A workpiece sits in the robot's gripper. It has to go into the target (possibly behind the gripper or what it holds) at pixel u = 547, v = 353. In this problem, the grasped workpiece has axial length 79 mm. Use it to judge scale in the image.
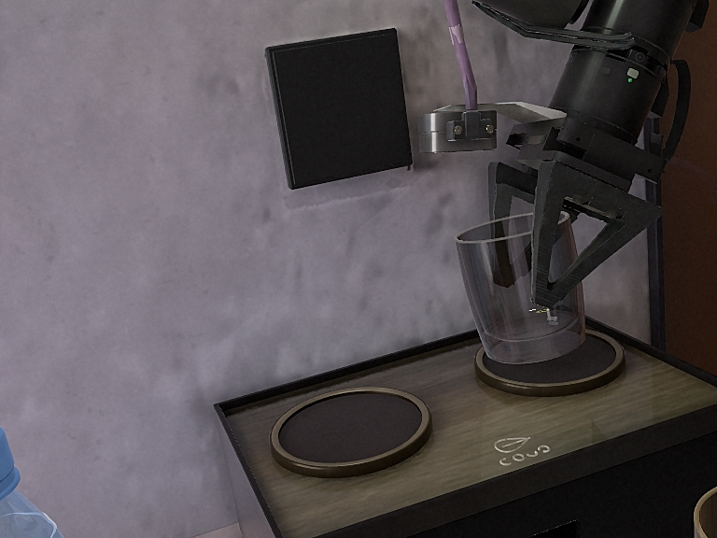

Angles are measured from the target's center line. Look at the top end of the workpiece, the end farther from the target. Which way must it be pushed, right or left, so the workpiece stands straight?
Right

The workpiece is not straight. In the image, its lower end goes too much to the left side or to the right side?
right

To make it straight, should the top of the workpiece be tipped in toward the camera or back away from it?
It should be tipped 5.0 degrees in toward the camera.

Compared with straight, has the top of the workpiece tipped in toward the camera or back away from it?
It has tipped 5.0 degrees back away from the camera.

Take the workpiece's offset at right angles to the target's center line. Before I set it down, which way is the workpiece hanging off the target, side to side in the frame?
Left

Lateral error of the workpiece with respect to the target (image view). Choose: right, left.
Left

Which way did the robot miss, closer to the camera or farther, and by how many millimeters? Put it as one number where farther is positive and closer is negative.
-2.3 mm
